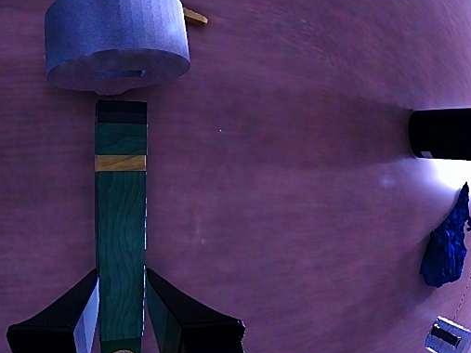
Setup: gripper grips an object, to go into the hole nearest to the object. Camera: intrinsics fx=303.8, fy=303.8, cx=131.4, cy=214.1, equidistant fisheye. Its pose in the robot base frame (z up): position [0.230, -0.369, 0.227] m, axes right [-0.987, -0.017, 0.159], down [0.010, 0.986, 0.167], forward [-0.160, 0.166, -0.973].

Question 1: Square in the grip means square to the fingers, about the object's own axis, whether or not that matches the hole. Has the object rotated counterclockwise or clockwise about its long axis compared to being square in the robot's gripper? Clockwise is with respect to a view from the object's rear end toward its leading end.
Clockwise
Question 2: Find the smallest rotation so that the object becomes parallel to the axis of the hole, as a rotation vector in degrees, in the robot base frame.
[1, 0, 6]
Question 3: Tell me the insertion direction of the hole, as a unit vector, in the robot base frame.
[0.11, -0.99, 0.00]
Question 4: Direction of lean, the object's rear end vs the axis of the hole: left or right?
Left
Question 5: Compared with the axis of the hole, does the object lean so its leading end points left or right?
Right
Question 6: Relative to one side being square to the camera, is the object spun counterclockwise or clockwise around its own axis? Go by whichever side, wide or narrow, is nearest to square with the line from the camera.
Clockwise
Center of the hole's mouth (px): [118, 74]
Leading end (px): [120, 102]
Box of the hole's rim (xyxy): [92, 70, 146, 79]
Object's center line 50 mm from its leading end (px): [120, 189]
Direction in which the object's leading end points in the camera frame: [0.01, -0.98, -0.19]
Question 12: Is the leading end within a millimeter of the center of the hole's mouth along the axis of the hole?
No
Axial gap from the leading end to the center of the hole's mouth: 17 mm
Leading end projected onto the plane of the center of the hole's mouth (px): [118, 74]
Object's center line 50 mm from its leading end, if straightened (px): [128, 188]
